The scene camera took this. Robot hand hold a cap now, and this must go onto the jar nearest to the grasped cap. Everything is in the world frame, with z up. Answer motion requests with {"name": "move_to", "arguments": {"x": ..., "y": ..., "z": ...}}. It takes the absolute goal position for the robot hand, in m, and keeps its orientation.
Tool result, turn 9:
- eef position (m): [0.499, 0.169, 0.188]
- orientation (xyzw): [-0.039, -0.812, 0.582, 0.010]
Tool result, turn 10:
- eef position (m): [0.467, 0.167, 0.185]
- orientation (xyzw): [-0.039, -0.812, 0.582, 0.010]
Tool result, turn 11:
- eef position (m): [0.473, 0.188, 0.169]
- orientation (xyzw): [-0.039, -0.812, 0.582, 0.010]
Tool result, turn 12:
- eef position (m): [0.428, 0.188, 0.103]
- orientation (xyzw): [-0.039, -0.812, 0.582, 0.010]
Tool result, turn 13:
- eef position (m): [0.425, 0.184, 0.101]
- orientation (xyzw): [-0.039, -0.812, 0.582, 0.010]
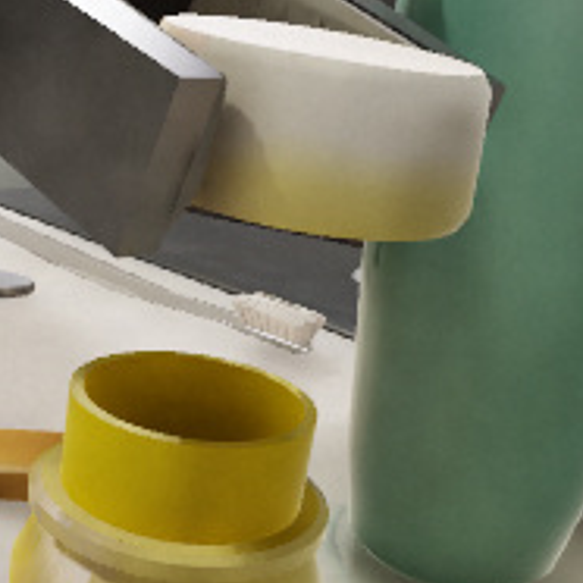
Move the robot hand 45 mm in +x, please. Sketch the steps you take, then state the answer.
Now at [0.425, 0.184, 0.101]
Move by [0.045, 0.000, 0.000]
x: 0.425 + 0.045 = 0.470
y: 0.184 + 0.000 = 0.184
z: 0.101 + 0.000 = 0.101
So: {"name": "move_to", "arguments": {"x": 0.470, "y": 0.184, "z": 0.101}}
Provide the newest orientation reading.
[-0.039, -0.812, 0.582, 0.010]
